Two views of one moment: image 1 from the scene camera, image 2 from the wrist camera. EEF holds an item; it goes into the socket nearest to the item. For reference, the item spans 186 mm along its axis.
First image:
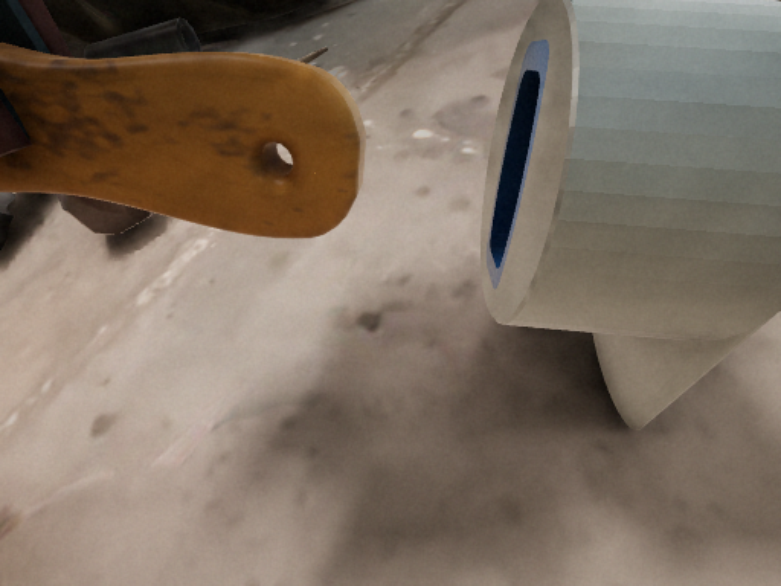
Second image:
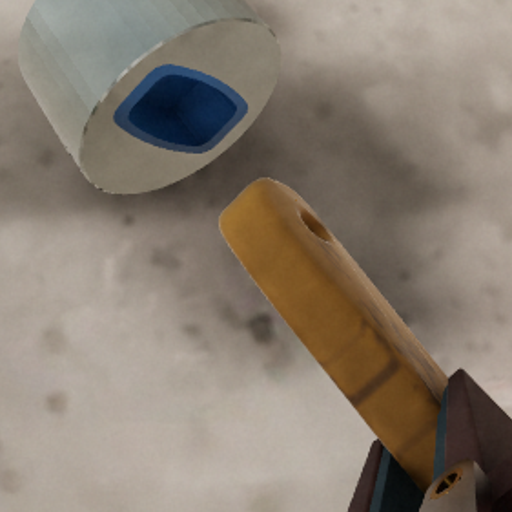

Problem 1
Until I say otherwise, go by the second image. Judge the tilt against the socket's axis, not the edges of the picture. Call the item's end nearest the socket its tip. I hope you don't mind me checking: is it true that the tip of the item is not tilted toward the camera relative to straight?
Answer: Yes

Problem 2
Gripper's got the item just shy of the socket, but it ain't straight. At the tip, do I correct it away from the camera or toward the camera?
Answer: Toward

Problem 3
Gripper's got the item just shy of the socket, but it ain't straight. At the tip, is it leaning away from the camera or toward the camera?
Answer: Away
